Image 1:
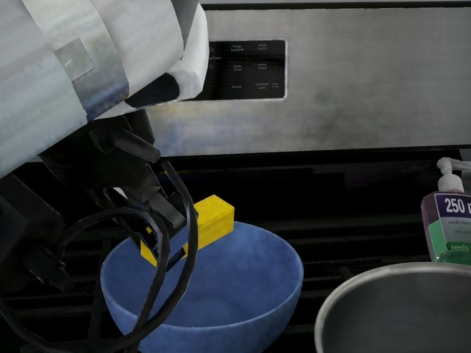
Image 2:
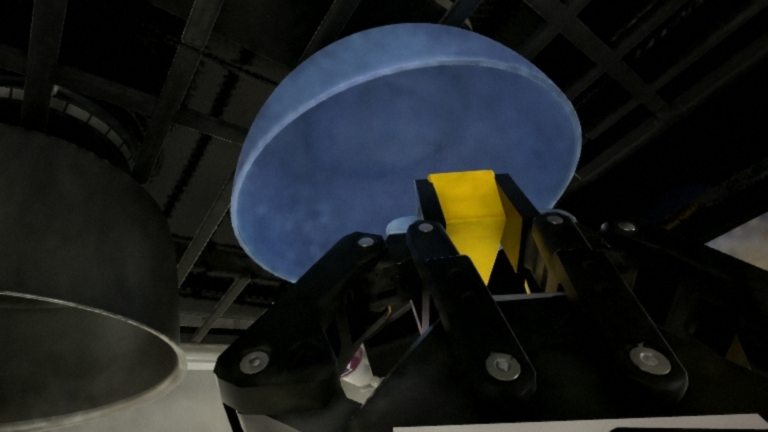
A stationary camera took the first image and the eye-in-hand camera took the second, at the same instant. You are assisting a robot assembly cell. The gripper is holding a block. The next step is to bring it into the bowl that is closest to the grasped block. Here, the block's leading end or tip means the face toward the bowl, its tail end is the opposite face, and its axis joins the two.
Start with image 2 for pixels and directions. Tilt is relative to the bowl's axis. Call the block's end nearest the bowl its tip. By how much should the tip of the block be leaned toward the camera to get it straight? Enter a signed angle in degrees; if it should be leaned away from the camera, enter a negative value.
5°
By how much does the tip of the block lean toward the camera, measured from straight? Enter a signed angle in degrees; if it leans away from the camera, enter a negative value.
-5°
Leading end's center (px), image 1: [188, 242]
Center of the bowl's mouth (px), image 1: [202, 266]
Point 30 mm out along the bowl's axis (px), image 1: [202, 236]
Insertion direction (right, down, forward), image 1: [-0.01, 0.91, 0.42]
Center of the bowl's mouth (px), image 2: [411, 209]
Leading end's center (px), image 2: [450, 231]
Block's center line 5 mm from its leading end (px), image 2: [452, 240]
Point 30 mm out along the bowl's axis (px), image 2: [426, 261]
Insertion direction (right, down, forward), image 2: [-0.19, -0.79, 0.58]
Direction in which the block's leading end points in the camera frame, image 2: [-0.07, -0.77, 0.63]
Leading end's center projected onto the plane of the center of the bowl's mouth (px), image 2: [440, 201]
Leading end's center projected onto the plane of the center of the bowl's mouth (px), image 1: [189, 261]
